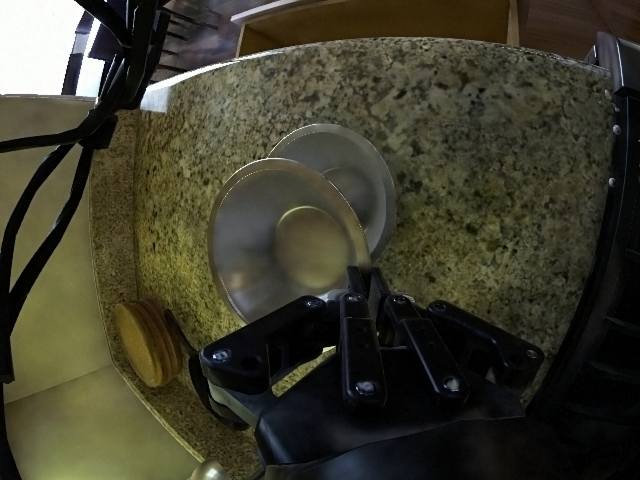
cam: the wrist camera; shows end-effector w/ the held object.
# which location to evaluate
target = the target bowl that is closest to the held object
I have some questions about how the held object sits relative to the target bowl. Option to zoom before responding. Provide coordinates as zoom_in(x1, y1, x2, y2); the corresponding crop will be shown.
zoom_in(110, 60, 480, 430)
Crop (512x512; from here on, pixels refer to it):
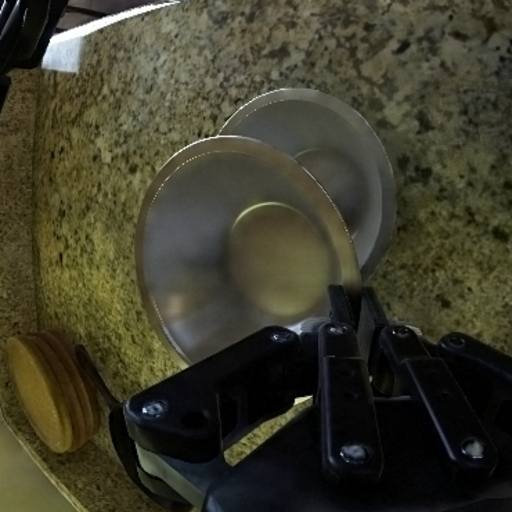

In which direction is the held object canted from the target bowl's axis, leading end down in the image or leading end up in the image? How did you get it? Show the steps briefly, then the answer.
Leading end at (276, 262)
30 mm back along its center line: (245, 273)
If it were straight, that would be at (245, 272)
The difference has a component of 1.7 px down in the image
At about 1.9 px/mm, that's 1.7 / 1.9 = 0.9 mm
Its rear end leans asin(0.9 / 30) = 2° that way, so its leading end points up in the image
=> Up
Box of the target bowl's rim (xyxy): [208, 99, 382, 300]
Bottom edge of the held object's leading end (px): (289, 323)
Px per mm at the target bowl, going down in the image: 1.6
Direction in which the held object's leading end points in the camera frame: [0.50, -0.17, 0.85]
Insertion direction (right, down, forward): [0.51, -0.15, 0.85]
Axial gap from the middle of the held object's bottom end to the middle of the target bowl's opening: 16.8 mm
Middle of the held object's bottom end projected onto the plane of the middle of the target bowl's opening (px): (290, 257)
